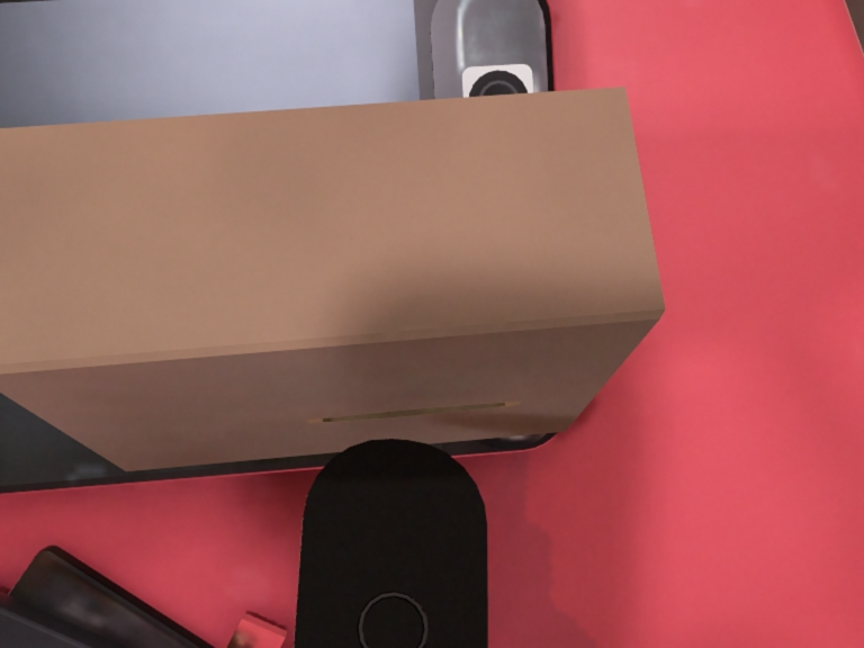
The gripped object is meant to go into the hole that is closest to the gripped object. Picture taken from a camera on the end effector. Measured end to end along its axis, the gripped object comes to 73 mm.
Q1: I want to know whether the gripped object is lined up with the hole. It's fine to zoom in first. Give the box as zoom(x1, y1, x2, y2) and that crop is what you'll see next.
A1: zoom(140, 278, 510, 648)
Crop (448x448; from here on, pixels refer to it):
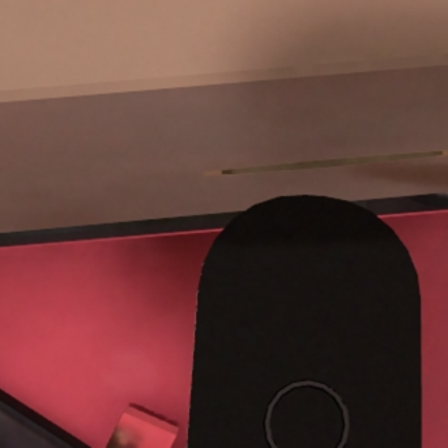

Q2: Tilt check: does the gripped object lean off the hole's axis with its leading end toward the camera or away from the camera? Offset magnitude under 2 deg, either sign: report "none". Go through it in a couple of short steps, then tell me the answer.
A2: If it were straight, the gripped object would be seen about 79° from end-on
It's seen about 73° from end-on
Its tail end leans 79 - 73 = 6° toward the camera, so its leading end points away from the camera
=> Away

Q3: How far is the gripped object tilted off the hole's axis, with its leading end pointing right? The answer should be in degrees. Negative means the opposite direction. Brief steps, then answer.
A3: Leading end at [313, 197]
10 mm back along its center line: [309, 321]
If it were straight, that would be at [324, 322]
The difference has a component of 15.0 px left
At about 12.86 px/mm, that's 15.0 / 12.86 = 1.2 mm
Its tail end leans asin(1.2 / 10) = 7° that way, so its leading end points right
=> 7

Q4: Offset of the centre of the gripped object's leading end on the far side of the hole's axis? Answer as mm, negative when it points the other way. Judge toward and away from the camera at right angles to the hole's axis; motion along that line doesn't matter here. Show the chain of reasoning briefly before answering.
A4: Leading end at [313, 197], hole at [333, 162]
Gap along the axis ≈ 3.5 mm
Pushed straight in, it lands at [309, 154]
Its miss has a component of 10.3 px toward the camera
Scale that way ≈ 2.64 px/mm
Offset = 10.3 / 2.64 = 3.9 mm
=> -3.9

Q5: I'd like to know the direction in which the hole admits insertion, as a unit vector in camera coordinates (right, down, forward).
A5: [-0.10, -0.95, 0.30]

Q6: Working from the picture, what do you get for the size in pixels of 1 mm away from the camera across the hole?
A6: 2.5
